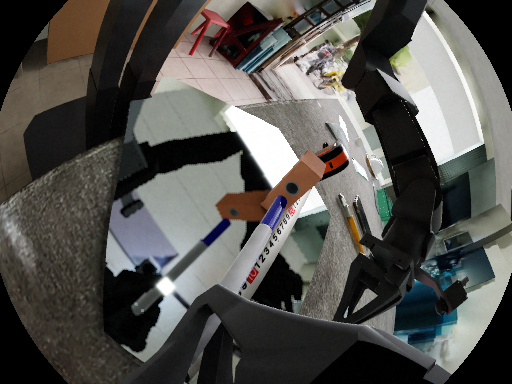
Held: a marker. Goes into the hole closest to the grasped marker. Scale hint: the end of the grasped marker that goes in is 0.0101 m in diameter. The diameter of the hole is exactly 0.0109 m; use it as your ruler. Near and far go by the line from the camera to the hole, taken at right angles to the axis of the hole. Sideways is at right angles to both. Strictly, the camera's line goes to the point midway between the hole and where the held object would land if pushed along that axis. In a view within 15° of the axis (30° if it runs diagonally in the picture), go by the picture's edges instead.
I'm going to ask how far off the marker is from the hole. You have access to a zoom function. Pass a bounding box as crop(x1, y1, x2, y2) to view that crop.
crop(230, 160, 330, 260)
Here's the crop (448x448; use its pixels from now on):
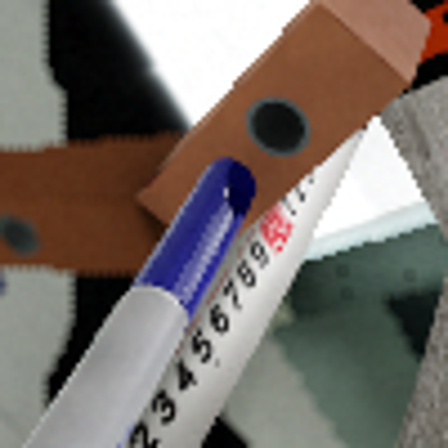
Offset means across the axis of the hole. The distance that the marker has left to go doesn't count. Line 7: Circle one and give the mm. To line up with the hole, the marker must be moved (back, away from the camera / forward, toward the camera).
Forward, toward the camera, 3 mm
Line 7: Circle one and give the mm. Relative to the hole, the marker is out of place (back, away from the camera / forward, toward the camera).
Back, away from the camera, 3 mm
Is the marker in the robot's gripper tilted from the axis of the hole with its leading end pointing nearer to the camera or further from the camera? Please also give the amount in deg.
Further, 6°
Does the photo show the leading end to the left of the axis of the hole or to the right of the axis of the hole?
Left
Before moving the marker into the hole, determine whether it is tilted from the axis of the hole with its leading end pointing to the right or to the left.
Left
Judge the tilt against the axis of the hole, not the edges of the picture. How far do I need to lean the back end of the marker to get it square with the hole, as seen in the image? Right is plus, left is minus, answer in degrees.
-2°
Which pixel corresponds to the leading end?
(230, 182)
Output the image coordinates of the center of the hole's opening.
(277, 127)
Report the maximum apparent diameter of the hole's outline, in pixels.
56 px
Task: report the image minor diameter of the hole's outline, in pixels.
45 px
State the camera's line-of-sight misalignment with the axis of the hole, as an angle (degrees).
36°
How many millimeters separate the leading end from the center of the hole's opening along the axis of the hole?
18 mm
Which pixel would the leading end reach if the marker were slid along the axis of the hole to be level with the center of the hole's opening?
(261, 133)
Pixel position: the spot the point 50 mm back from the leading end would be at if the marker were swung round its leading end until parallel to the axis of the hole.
(102, 378)
